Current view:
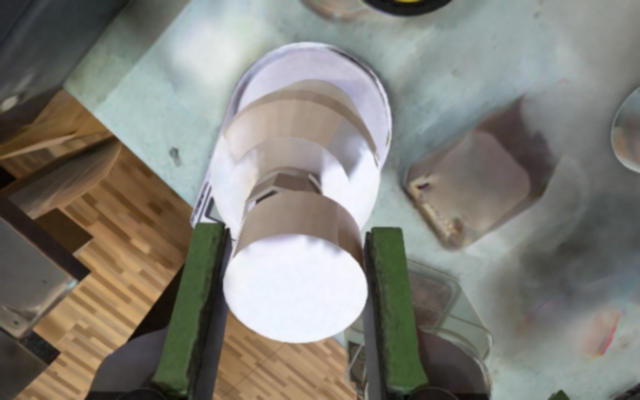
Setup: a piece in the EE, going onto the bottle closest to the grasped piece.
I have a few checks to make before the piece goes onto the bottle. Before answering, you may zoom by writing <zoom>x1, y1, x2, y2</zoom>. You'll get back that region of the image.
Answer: <zoom>240, 100, 460, 320</zoom>
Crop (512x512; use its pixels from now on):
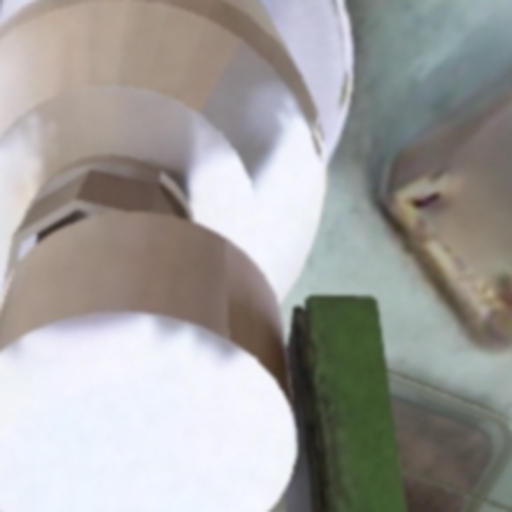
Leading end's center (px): [139, 336]
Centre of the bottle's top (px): [93, 292]
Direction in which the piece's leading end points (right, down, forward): [0.02, -0.51, 0.86]
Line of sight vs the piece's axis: 37°
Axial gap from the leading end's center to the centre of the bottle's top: 25.8 mm
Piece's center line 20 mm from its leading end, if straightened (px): [124, 425]
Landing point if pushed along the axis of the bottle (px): [152, 258]

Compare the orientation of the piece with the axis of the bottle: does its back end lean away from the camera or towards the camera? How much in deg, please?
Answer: Away, 11°

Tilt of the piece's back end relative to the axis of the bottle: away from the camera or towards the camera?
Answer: Away

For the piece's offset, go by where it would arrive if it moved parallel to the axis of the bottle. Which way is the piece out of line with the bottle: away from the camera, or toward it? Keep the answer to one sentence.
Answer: It is out of line toward the camera.

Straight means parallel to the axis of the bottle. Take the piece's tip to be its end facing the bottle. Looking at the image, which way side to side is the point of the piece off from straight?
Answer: Left

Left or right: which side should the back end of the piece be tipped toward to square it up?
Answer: Left
